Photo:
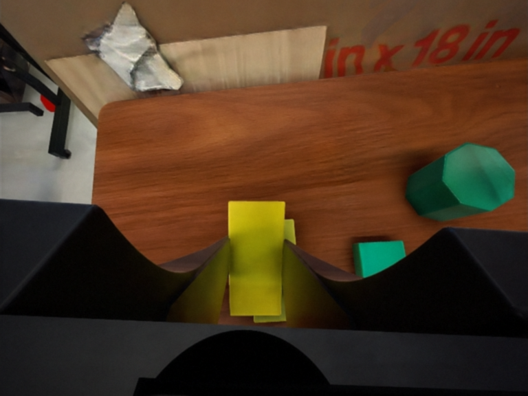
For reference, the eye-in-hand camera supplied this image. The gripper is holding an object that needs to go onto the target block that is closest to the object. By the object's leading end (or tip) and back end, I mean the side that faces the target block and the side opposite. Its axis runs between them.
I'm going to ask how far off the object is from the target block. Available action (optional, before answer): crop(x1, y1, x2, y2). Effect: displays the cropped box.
crop(150, 150, 360, 360)
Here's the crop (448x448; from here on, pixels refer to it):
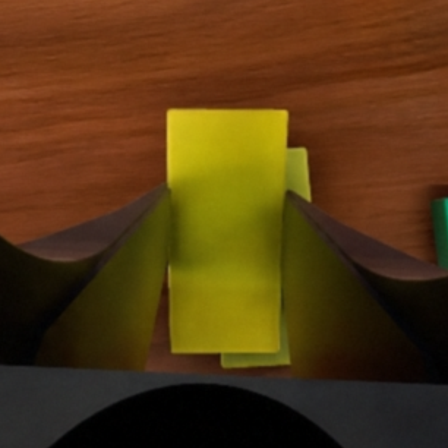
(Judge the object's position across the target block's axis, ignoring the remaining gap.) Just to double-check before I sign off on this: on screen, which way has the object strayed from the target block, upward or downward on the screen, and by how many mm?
Upward, 5 mm
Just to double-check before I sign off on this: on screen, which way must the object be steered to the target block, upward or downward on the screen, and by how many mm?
Downward, 5 mm
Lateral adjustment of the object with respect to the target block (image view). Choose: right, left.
Right
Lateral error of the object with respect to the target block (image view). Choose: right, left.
Left
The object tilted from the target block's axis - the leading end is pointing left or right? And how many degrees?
4° left
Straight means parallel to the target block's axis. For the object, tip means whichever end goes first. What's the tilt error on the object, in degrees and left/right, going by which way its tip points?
4° left
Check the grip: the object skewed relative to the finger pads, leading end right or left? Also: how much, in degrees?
1° right
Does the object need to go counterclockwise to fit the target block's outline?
Yes
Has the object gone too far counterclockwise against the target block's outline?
No
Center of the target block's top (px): (265, 252)
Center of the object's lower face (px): (226, 235)
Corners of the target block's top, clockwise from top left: (210, 151), (307, 145), (326, 364), (219, 370)
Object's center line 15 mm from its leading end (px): (227, 235)
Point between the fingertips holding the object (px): (223, 198)
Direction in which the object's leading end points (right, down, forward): [-0.04, 0.25, 0.97]
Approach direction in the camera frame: [0.04, 0.24, 0.97]
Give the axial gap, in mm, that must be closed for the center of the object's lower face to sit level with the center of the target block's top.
Hard to tell from nearly end-on: probably 0 to 10 mm. A look from the side would help.
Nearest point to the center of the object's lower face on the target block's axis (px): (265, 253)
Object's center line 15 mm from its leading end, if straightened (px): (222, 236)
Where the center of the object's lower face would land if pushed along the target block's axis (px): (228, 234)
